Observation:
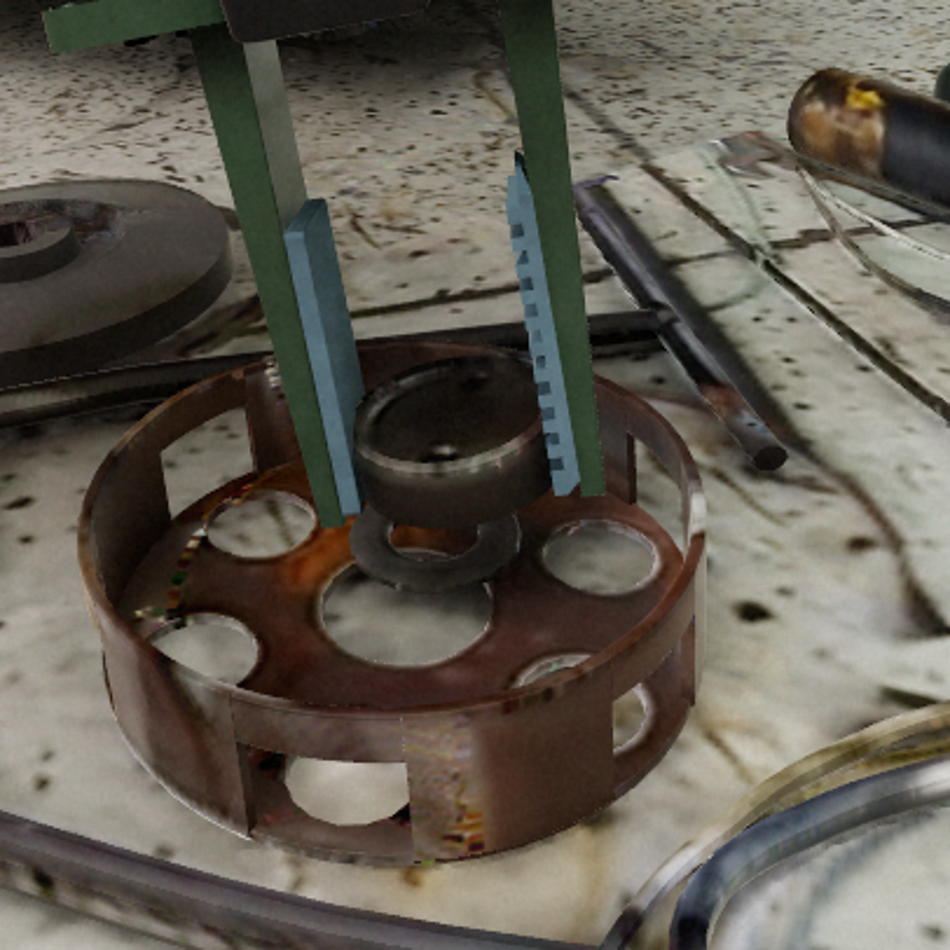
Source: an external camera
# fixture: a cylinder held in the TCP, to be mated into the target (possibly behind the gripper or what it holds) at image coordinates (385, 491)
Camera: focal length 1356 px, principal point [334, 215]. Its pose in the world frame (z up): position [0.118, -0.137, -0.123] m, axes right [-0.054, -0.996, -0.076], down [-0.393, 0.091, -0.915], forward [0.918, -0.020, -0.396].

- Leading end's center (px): [463, 467]
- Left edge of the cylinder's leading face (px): [362, 483]
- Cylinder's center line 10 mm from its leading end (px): [452, 413]
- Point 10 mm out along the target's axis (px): [381, 437]
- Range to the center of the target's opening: 22.0 cm
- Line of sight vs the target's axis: 55.1 deg
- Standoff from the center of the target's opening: 2 mm
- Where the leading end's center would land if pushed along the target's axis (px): [463, 480]

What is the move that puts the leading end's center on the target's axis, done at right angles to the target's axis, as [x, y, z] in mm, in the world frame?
[-0.9, 12.6, 0.0]

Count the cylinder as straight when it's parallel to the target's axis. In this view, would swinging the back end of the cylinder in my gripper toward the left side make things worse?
Yes

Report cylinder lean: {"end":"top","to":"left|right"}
{"end":"top","to":"left"}

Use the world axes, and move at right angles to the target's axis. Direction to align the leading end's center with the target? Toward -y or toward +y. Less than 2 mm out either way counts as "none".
+y

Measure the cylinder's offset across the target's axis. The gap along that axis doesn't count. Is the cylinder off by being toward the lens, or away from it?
Away from the lens, 2 mm.

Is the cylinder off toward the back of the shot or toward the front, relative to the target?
Toward the back

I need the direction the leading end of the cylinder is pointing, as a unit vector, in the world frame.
[-0.04, -0.13, -0.99]

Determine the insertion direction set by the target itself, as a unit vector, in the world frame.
[0.00, 0.00, -1.00]
